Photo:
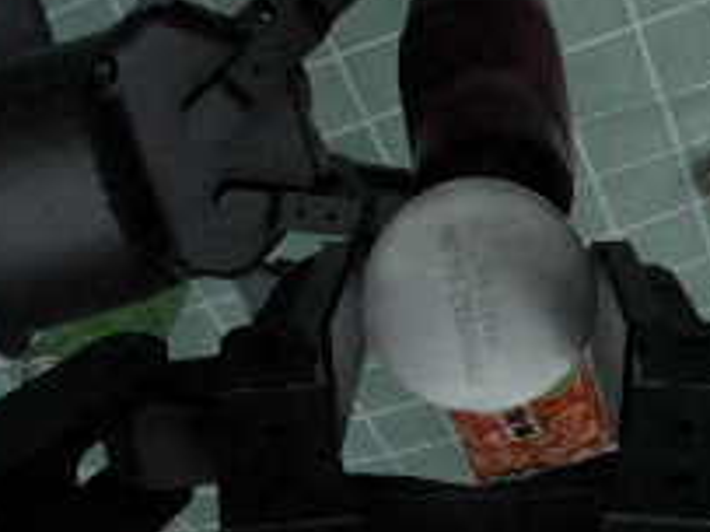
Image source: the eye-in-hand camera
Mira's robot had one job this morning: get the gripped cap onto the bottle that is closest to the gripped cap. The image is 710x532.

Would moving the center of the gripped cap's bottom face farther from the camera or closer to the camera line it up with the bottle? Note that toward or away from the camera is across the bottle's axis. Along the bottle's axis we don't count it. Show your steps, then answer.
Leading end at (479, 286), bottle at (492, 197)
Gap along the axis ≈ 26.6 mm
Pushed straight on, it lands at (476, 210)
Its miss has a component of 12.5 px farther from the camera
Scale that way ≈ 3.93 px/mm
Offset = 12.5 / 3.93 = 3.2 mm
Answer: Closer
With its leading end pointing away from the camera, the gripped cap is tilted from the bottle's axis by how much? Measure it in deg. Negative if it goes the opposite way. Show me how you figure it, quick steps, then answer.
If it were straight, the gripped cap would be seen about 38° from end-on
It's seen about 10° from end-on
Its rear end leans 38 - 10 = 28° closer to the camera, so its leading end points farther from the camera
Answer: 28
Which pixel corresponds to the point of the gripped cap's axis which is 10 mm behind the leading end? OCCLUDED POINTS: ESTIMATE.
(479, 296)
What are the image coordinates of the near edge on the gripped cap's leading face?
(474, 177)
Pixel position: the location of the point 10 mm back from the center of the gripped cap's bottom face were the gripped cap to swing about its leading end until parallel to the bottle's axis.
(480, 319)
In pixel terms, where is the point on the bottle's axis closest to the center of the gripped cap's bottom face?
(497, 272)
